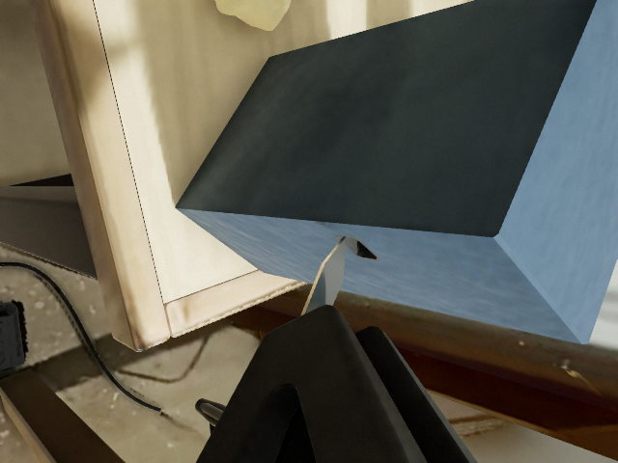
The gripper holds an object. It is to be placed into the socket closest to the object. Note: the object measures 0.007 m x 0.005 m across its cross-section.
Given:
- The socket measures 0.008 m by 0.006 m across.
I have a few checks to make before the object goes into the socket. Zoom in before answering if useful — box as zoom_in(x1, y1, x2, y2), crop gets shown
zoom_in(270, 160, 430, 320)
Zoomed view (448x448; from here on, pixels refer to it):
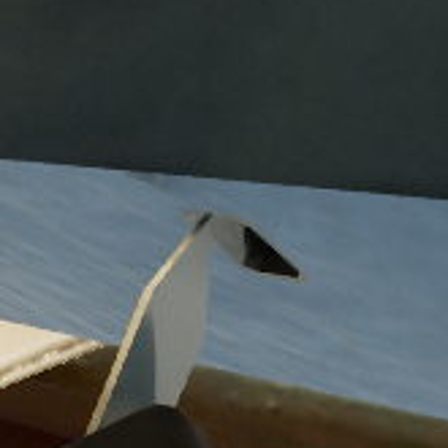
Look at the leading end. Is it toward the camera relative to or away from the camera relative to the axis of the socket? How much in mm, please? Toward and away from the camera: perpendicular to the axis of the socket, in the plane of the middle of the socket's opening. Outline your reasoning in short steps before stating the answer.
Leading end at (209, 215), socket at (245, 246)
Gap along the axis ≈ 0.9 mm
Pushed straight in, it lands at (215, 203)
Its miss has a component of 24.8 px toward the camera
Scale that way ≈ 4.44 px/mm
Offset = 24.8 / 4.44 = 5.6 mm
So: 5.6 mm toward
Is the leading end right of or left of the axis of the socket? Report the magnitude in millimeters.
3.3 mm left
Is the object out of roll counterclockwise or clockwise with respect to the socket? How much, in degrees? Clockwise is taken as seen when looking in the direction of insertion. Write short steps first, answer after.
Across its leading end, its midline runs from (204, 210) to (214, 219)
Matched to the socket, that would run from (204, 210) to (214, 219)
So it's rolled about 0°
So: 0°
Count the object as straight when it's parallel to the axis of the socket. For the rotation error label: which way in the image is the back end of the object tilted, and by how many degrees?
Right, 5°
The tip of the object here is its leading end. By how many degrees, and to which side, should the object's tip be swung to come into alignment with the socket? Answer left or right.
5 degrees, right
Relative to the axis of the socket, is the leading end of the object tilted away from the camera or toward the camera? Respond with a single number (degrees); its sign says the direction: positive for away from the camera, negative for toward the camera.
12
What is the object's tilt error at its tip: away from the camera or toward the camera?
The tip is off by 12° away from the camera.
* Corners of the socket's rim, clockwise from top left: (184, 213), (243, 220), (307, 279), (248, 270)
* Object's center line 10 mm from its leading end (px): (161, 336)
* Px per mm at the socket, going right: 13.9
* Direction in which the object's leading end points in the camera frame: [0.35, -0.80, 0.49]
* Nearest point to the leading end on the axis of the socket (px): (240, 257)
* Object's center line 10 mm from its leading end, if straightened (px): (144, 340)
